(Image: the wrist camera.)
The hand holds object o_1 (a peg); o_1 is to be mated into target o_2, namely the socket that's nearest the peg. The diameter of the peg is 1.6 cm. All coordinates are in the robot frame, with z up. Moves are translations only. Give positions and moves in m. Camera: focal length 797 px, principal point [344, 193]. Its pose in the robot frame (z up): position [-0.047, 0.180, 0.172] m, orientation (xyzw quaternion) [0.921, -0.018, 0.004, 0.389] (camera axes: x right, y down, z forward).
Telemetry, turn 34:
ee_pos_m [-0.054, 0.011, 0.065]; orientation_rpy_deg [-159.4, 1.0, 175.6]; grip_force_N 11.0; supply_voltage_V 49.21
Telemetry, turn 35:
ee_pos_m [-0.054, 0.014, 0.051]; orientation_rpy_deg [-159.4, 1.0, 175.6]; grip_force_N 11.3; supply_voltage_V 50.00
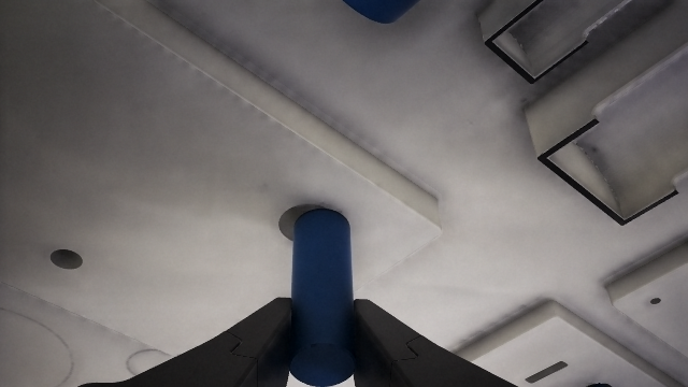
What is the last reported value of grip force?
11.3 N
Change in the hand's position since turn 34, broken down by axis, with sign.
[0.000, 0.003, -0.014]
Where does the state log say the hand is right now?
[-0.054, 0.014, 0.051]
